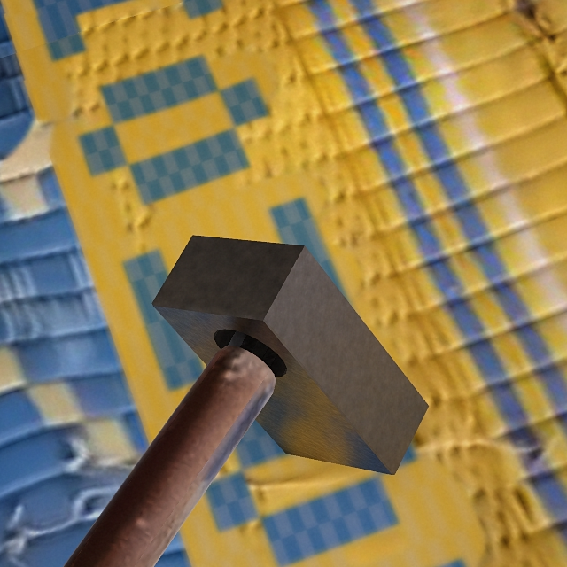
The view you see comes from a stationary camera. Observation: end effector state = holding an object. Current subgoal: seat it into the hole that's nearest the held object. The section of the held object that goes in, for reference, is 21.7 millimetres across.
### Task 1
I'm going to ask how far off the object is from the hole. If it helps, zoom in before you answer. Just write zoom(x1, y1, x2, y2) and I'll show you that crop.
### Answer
zoom(70, 217, 420, 567)
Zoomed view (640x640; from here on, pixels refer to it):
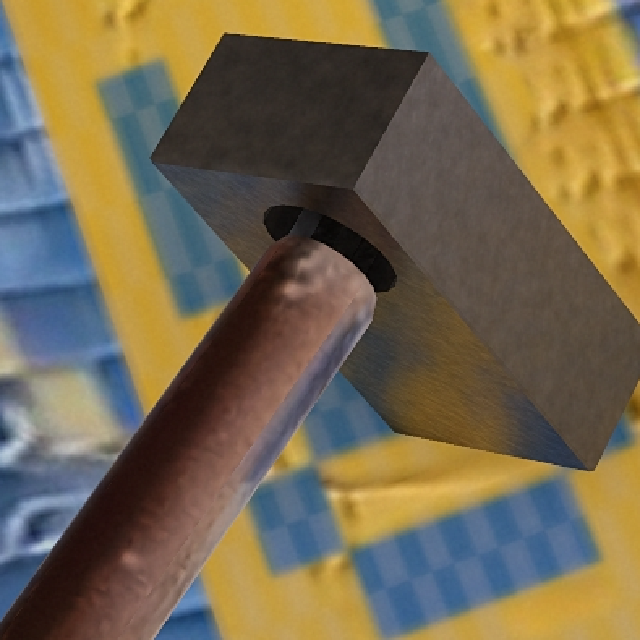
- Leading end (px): (327, 273)
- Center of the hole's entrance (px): (329, 249)
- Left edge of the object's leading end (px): (276, 239)
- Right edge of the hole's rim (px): (395, 286)
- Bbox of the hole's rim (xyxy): [263, 204, 396, 292]
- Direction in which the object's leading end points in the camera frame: [0.52, -0.73, 0.44]
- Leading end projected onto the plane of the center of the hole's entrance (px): (333, 262)

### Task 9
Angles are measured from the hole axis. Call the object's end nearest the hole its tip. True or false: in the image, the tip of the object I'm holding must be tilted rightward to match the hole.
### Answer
False

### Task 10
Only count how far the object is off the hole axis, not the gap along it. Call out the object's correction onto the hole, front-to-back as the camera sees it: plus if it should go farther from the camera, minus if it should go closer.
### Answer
-4 mm

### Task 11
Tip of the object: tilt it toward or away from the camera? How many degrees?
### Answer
Toward, 2°

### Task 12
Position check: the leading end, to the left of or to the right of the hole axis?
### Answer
Right

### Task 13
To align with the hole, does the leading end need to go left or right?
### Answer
Left
